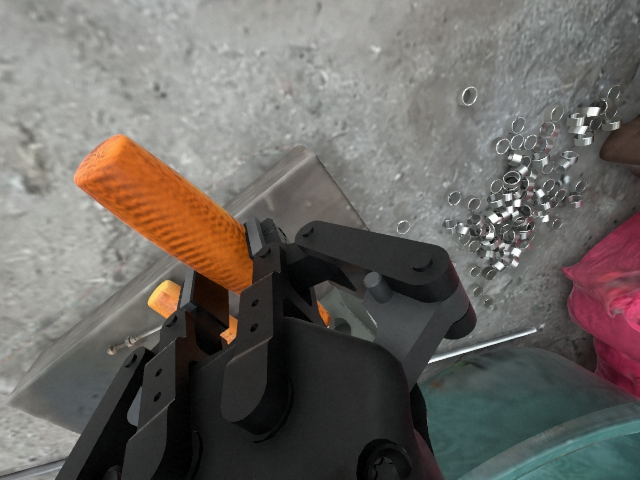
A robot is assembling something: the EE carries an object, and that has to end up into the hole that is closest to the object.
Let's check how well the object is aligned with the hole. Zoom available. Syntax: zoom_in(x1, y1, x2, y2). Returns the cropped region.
zoom_in(270, 270, 370, 370)
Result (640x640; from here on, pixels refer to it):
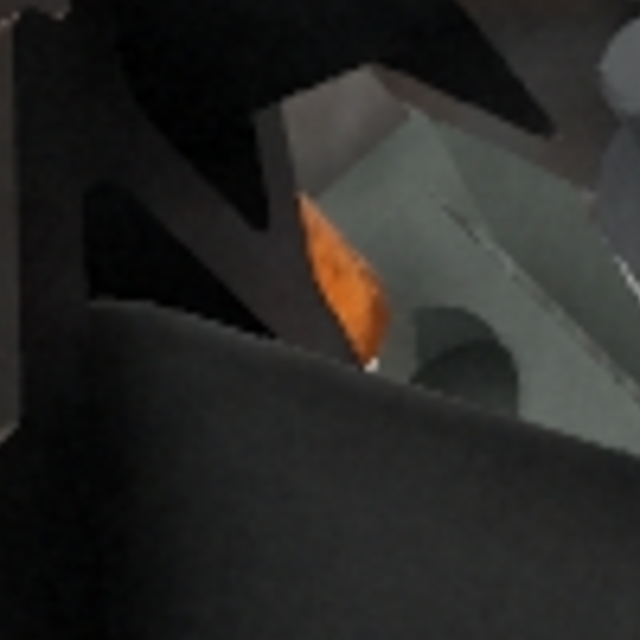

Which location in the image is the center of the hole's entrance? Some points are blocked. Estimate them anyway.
(426, 404)

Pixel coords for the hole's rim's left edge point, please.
(336, 417)

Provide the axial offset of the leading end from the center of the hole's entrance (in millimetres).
3.2 mm

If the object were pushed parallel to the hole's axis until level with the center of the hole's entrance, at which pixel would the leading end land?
(366, 360)

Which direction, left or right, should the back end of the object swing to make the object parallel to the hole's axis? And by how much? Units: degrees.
Left, 2°

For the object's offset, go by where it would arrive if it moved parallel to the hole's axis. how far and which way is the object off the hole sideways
7.8 mm left

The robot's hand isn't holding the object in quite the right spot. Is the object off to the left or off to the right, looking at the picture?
It's off to the left.

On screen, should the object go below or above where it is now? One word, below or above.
below
